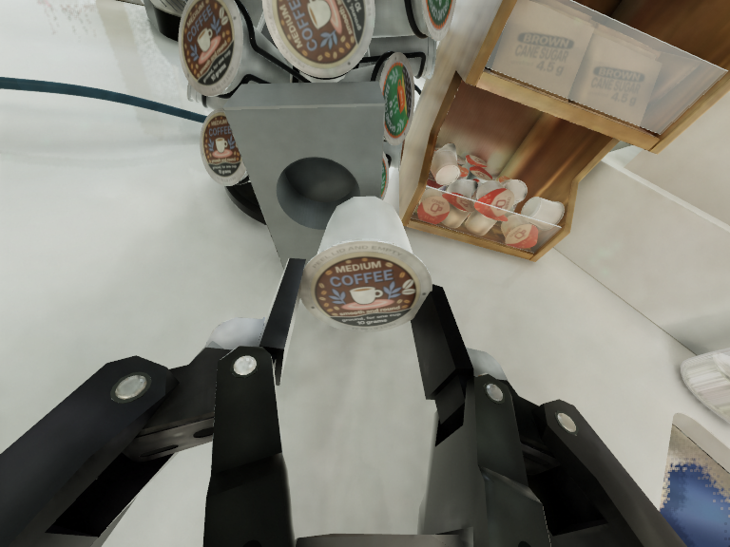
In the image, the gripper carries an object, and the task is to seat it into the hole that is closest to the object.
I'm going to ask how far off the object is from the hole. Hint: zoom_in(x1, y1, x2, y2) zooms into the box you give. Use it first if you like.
zoom_in(180, 40, 500, 360)
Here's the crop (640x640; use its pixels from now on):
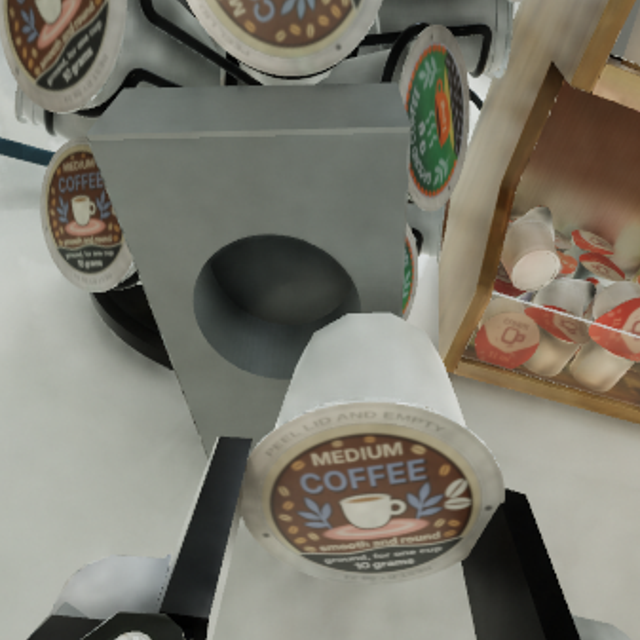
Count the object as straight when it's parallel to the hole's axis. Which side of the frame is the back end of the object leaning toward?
Left
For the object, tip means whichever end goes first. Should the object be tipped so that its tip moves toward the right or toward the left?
Its tip should move toward the left.
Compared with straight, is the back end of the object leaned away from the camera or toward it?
Toward the camera
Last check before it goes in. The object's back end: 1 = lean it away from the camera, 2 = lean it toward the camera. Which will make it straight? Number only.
1
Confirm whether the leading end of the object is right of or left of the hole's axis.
right
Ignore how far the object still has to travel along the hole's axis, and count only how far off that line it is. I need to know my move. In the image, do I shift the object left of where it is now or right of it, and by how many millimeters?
Left of it, 23.7 mm
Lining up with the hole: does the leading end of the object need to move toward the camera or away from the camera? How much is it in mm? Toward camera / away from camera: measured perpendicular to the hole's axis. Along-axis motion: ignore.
4.8 mm toward
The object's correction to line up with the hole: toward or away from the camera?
Toward
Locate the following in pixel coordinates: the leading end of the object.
[370, 377]
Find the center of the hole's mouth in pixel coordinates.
[279, 315]
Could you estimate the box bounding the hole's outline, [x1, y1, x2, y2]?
[192, 234, 361, 379]
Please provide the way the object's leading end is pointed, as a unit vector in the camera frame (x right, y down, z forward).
[0.00, -0.68, 0.73]
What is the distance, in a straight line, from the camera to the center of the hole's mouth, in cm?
14.6 cm
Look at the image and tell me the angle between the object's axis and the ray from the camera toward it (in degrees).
33
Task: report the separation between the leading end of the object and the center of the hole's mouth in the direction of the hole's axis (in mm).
19.1
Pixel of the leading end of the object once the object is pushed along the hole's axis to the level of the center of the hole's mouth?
[366, 332]
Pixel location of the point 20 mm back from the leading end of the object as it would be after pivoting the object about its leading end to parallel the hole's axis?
[375, 434]
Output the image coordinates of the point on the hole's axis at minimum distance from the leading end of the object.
[274, 361]
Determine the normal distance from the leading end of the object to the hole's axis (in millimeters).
24.2
